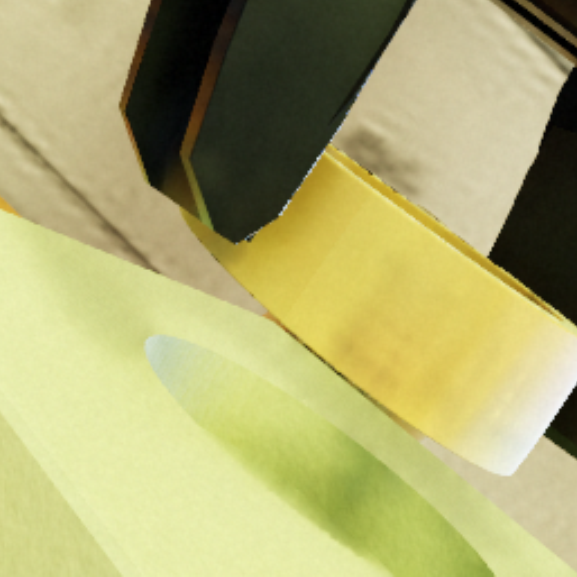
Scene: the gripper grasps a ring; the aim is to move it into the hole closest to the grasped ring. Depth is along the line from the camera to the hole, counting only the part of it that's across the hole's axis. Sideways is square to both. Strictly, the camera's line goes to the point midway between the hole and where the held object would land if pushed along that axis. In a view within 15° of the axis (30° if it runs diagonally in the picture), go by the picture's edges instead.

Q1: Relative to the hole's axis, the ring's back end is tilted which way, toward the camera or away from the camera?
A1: Toward

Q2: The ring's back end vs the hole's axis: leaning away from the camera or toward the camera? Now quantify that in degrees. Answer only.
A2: Toward, 2 degrees

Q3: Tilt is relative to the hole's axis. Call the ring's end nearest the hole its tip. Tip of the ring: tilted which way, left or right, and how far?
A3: 6° to the left

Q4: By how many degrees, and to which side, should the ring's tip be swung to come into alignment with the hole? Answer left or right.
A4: 6 degrees, right

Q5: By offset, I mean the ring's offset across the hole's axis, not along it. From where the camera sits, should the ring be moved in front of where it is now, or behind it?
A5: behind
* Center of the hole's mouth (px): [315, 458]
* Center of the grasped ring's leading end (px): [334, 324]
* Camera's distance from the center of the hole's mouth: 13.2 cm
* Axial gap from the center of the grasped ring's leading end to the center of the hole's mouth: 13 mm
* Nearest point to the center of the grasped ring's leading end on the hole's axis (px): [374, 346]
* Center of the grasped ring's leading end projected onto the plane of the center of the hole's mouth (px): [274, 436]
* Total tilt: 6 degrees
